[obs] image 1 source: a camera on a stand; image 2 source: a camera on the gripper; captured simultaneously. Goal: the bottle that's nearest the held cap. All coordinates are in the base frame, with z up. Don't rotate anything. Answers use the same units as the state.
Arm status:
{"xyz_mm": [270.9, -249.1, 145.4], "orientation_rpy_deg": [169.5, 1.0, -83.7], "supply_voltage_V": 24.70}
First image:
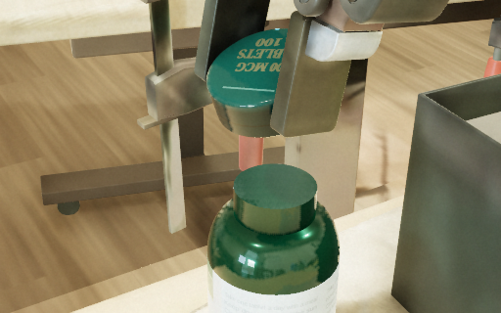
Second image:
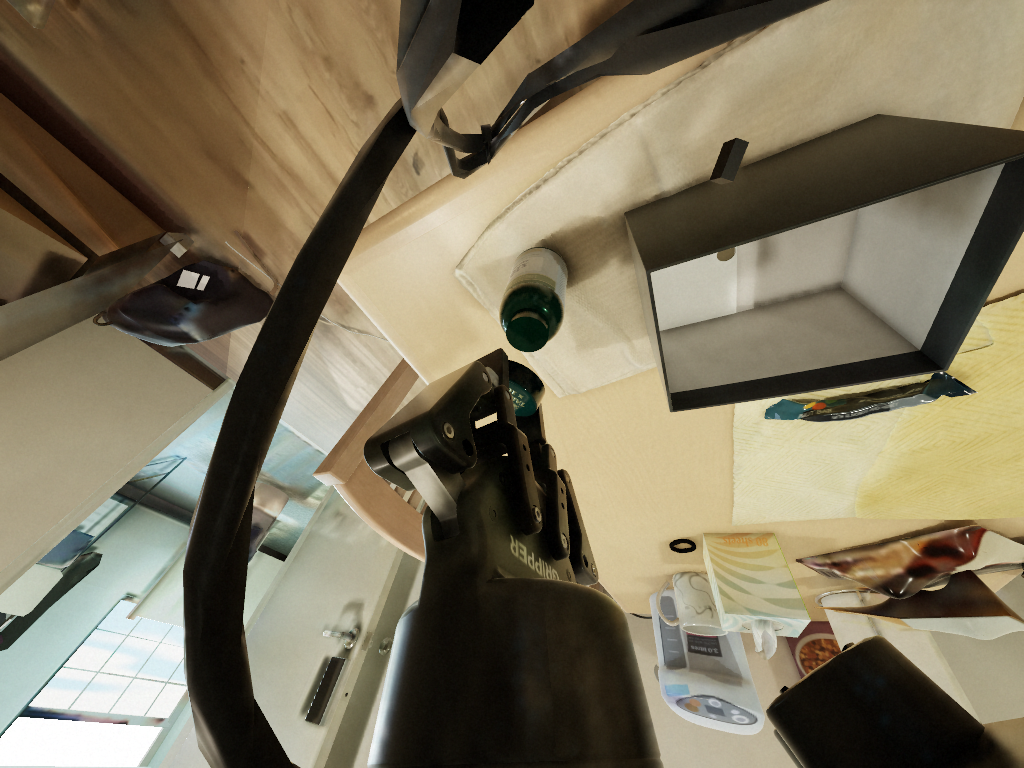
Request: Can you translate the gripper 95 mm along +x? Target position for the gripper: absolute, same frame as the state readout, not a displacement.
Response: [365.9, -249.1, 145.4]
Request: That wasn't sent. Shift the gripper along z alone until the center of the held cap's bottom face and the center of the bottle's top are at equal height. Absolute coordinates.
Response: [270.9, -249.1, 105.8]
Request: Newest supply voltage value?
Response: 24.70 V
